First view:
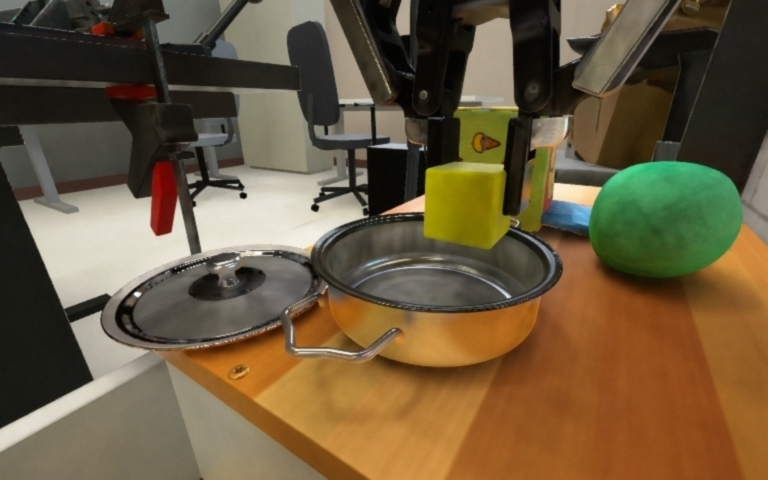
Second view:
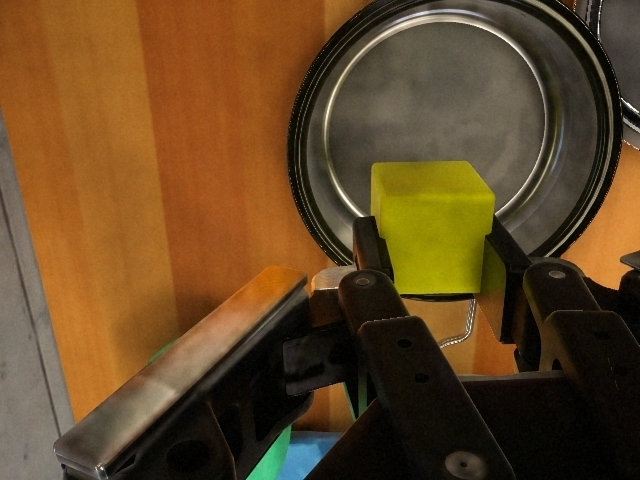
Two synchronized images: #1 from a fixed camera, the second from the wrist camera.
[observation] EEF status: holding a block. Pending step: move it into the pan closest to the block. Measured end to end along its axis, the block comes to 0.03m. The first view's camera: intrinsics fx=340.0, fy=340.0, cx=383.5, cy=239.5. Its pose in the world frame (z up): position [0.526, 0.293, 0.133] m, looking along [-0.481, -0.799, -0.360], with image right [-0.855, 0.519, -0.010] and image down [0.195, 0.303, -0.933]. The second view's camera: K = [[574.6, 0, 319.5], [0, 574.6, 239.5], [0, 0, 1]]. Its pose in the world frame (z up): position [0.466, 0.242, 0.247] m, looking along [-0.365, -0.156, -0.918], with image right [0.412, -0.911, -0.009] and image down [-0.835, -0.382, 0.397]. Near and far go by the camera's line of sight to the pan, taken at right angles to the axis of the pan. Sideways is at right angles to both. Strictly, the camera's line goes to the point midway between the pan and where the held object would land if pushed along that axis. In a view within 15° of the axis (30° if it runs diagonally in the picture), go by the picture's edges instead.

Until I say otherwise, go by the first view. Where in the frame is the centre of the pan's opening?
(431, 245)
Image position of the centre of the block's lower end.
(467, 234)
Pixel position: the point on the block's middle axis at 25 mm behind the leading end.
(471, 177)
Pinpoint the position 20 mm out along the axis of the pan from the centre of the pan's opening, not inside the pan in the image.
(433, 199)
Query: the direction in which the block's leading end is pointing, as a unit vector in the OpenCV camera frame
[0.01, 0.94, 0.33]
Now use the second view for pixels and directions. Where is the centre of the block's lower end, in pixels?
(417, 206)
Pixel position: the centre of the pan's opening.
(452, 156)
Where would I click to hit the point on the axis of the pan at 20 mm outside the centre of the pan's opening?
(467, 176)
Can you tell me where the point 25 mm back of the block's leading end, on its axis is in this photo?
(432, 240)
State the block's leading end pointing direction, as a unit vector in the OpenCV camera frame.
[-0.01, -0.42, 0.91]
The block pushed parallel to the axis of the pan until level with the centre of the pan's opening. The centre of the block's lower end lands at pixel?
(416, 203)
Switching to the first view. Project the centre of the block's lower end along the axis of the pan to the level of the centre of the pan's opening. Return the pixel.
(466, 239)
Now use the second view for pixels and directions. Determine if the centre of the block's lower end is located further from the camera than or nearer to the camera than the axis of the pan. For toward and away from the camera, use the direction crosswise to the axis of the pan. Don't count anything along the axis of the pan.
Further
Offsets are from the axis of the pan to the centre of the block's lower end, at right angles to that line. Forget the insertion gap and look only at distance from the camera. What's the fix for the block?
Move it toward the camera.
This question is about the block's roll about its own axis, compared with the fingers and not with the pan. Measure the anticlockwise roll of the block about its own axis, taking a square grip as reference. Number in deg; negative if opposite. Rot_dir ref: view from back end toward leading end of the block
-1
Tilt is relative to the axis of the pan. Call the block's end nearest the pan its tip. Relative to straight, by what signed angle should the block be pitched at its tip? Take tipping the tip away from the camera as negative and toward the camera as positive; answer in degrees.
-2°
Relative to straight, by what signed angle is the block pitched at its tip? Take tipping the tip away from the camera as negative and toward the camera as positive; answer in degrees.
+2°
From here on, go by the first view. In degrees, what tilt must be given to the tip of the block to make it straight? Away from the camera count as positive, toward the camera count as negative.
+2°
